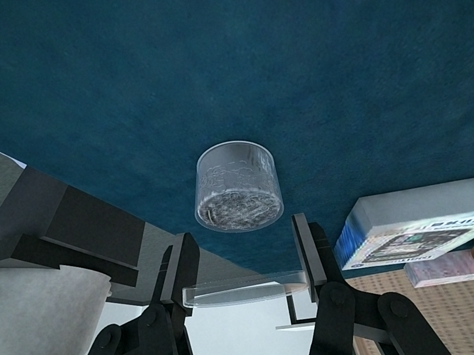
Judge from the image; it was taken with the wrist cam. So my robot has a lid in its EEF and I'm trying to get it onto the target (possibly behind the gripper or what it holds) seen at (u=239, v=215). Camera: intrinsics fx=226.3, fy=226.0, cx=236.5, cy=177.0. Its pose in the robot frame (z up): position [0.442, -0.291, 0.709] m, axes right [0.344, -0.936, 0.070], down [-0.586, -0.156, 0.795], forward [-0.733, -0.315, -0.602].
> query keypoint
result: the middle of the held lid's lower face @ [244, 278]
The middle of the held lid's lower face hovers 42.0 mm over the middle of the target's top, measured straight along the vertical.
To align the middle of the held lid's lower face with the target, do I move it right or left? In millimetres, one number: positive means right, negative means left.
0.4
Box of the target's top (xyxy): [194, 190, 284, 233]
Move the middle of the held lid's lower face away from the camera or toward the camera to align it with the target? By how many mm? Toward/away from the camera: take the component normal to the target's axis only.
13.3 mm away
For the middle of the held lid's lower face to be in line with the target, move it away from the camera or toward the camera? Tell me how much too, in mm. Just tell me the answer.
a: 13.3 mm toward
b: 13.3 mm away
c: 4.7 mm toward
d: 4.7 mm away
b
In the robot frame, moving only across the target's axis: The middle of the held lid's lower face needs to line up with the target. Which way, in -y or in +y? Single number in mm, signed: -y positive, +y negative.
5.6
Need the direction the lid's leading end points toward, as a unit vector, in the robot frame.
[0.22, 0.15, -0.96]
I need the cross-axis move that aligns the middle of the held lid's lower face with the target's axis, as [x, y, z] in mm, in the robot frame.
[-12.1, -5.6, 0.0]
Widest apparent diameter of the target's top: 89 px
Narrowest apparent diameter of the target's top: 43 px
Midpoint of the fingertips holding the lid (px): [241, 235]
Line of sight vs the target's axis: 62°
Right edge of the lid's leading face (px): [303, 270]
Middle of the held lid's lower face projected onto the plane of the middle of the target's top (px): [238, 204]
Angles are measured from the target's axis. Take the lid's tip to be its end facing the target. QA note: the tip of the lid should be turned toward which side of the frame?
Right
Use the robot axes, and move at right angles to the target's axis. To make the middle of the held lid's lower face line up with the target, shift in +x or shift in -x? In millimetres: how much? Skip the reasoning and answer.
12.1 mm -x
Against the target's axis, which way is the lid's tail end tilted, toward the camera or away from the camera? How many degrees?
15° away
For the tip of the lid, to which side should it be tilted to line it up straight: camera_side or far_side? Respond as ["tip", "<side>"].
["tip", "far_side"]
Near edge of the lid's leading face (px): [245, 282]
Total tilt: 15°
